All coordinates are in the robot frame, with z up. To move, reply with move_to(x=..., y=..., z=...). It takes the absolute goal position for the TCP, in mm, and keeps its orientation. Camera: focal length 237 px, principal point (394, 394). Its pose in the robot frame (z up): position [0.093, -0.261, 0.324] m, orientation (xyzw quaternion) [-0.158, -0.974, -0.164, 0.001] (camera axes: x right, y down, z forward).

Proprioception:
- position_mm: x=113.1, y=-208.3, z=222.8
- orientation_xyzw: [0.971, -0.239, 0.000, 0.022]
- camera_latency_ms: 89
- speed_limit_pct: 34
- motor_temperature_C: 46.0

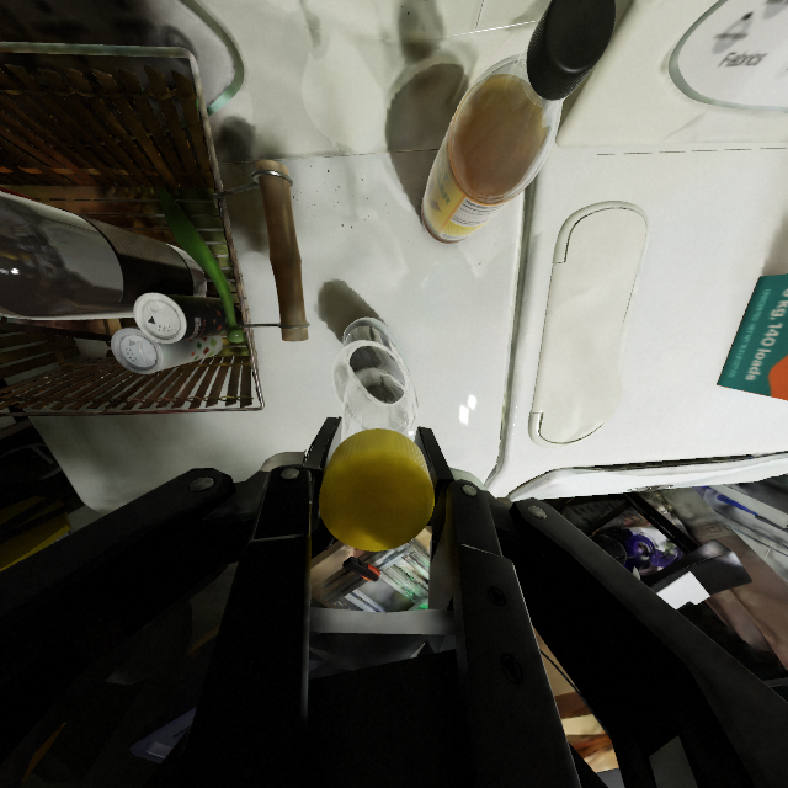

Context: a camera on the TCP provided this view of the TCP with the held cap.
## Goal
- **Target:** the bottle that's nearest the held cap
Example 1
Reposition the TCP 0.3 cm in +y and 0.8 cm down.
move_to(x=113.1, y=-205.3, z=214.8)

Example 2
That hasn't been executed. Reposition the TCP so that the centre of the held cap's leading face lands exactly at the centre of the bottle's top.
move_to(x=113.5, y=-207.6, z=211.7)

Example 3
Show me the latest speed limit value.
34%
